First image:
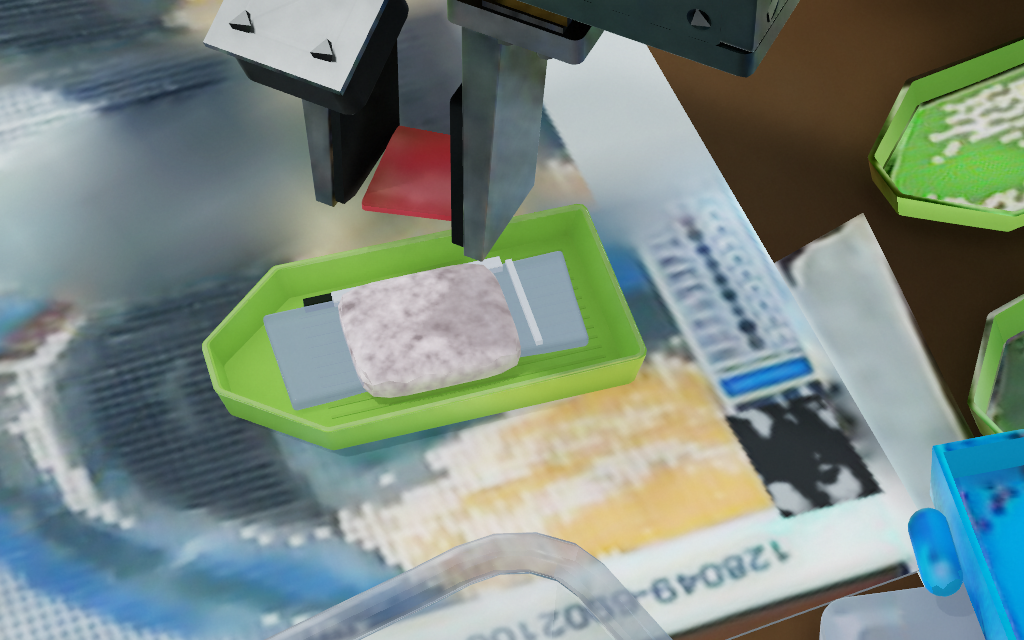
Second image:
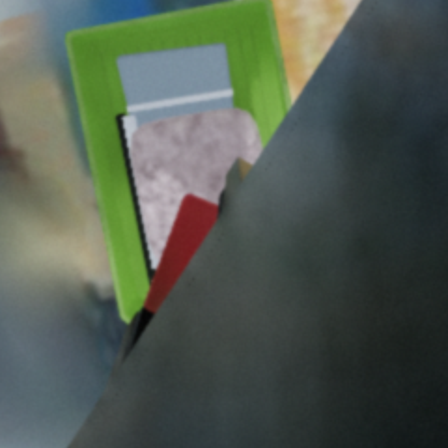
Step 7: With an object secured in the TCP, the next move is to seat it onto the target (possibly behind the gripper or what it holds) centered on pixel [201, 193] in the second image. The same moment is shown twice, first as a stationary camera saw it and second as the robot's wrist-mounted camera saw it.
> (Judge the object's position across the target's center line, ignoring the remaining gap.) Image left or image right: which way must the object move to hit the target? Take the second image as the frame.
Image left
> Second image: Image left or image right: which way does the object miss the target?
Image right
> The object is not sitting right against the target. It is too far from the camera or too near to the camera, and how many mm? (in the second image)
Too near to the camera, by 3 mm.
